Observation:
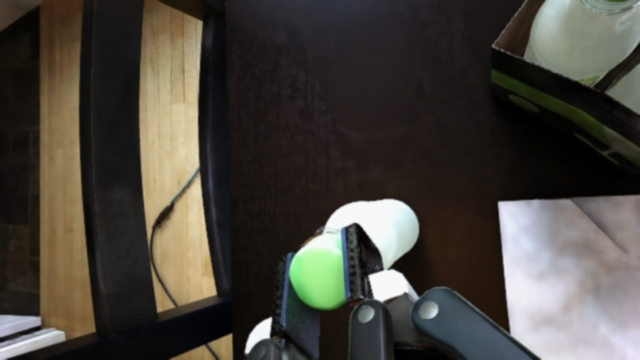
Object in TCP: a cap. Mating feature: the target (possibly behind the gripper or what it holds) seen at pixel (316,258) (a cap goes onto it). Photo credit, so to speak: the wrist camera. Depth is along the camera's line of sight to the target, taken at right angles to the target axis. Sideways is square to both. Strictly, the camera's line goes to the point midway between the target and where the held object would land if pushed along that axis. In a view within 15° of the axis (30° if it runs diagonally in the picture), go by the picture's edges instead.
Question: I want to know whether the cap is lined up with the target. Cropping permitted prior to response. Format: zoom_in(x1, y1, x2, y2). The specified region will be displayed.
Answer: zoom_in(250, 170, 440, 360)
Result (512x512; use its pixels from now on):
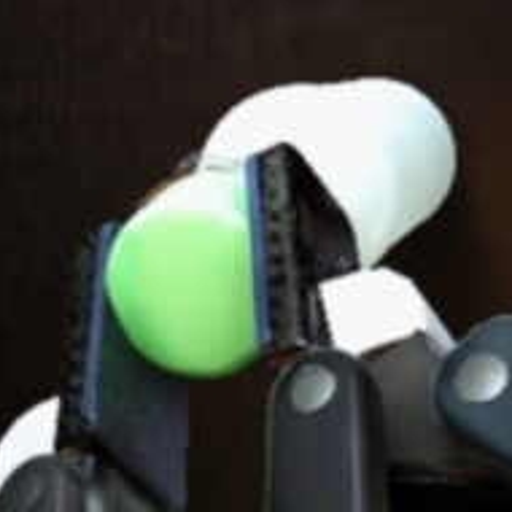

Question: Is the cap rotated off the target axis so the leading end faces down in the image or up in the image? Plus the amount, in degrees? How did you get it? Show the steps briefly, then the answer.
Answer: Leading end at [223, 252]
10 mm back along its center line: [205, 273]
If it were straight, that would be at [197, 264]
The difference has a component of 10.7 px down in the image
At about 7.2 px/mm, that's 10.7 / 7.2 = 1.5 mm
Its back end leans asin(1.5 / 10) = 9° that way, so its leading end points up in the image
Answer: 9° up

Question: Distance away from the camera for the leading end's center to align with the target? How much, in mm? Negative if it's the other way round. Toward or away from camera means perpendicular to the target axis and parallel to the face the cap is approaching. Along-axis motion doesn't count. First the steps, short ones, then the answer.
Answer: Leading end at [223, 252], target at [180, 237]
Gap along the axis ≈ 19.5 mm
Pushed straight on, it lands at [265, 231]
Its miss has a component of 80.3 px toward the camera
Scale that way ≈ 5.33 px/mm
Offset = 80.3 / 5.33 = 15.1 mm
Answer: 15.1
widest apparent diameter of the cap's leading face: 171 px
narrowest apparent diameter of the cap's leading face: 156 px
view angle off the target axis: 26°
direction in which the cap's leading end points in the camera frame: [0.29, -0.09, 0.95]
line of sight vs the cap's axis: 23°
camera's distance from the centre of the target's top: 18.1 cm
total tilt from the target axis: 9°
